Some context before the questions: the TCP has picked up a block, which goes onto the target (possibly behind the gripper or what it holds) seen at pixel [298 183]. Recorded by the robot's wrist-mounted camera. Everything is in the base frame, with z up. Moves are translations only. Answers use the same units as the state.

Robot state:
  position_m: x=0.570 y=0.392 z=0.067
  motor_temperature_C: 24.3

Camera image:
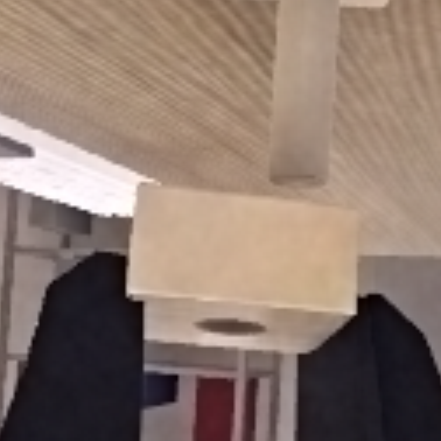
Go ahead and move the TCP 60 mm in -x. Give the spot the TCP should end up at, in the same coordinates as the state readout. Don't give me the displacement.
x=0.510 y=0.392 z=0.067
